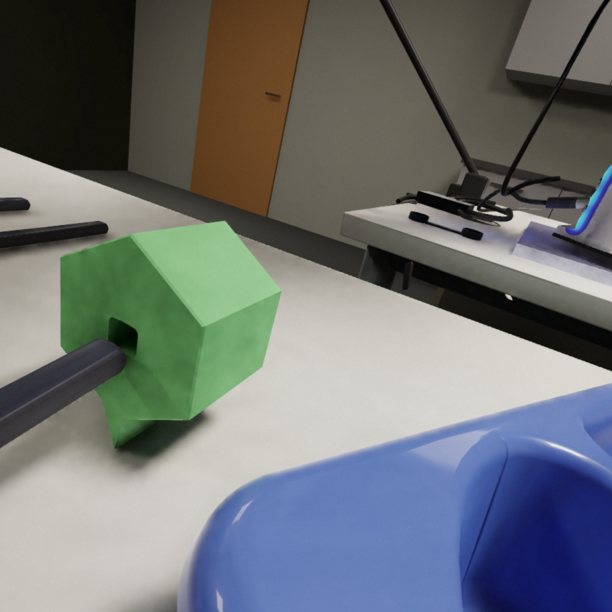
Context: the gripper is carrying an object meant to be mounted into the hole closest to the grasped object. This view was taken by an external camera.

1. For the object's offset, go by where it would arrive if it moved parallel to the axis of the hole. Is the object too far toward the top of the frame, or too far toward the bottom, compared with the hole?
Too far toward the bottom
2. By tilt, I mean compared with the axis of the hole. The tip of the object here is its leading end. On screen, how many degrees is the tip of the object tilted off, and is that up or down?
6°, up
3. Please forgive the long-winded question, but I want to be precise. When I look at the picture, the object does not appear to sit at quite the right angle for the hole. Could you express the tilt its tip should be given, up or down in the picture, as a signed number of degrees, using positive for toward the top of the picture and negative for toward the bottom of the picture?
-6°
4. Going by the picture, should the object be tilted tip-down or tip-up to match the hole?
tip-down
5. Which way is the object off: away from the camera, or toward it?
away
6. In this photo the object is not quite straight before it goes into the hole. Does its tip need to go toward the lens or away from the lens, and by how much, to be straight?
Away from the lens, 5°
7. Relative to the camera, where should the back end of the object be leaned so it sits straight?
Toward the camera
